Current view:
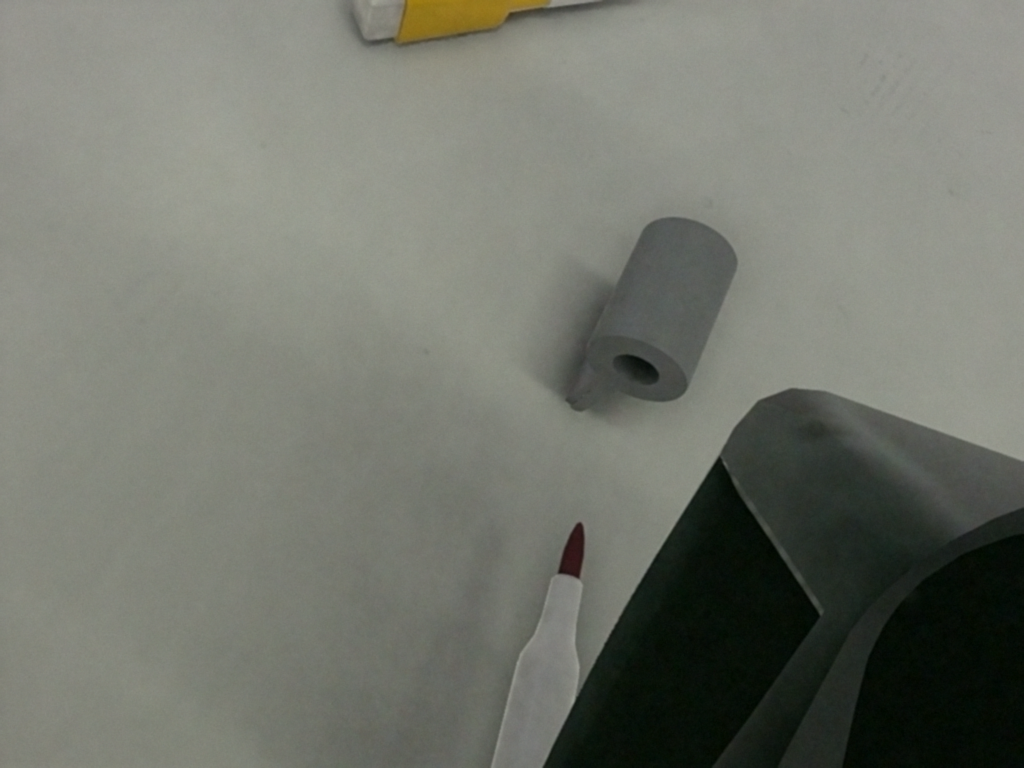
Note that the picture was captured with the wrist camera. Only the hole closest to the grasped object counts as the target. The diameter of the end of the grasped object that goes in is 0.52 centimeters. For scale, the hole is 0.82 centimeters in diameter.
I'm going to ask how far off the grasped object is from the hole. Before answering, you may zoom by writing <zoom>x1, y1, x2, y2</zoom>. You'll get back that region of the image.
<zoom>340, 228, 880, 768</zoom>
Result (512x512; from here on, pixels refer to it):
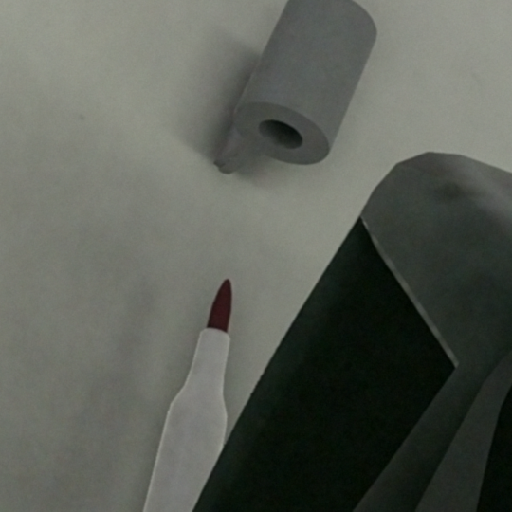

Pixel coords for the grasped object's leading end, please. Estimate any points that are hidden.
(227, 278)

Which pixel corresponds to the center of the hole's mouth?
(280, 134)

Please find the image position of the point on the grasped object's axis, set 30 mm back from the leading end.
(185, 471)

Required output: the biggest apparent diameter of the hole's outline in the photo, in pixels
47 px

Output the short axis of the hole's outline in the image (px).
24 px

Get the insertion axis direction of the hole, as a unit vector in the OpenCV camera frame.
[0.41, -0.79, 0.45]

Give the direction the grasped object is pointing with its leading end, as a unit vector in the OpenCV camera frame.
[0.24, -0.85, 0.46]

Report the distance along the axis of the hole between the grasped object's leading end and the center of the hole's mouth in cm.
2.85 cm

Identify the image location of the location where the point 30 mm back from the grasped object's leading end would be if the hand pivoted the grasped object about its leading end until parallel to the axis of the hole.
(149, 457)

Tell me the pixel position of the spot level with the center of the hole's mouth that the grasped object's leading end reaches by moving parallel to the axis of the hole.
(290, 137)

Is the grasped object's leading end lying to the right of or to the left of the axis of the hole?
Right

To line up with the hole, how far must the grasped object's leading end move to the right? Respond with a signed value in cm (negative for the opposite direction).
-0.17

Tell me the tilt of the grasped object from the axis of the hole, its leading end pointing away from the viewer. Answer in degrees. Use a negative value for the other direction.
0

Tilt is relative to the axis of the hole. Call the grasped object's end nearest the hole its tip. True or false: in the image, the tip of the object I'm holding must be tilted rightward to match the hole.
True

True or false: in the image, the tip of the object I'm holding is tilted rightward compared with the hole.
False
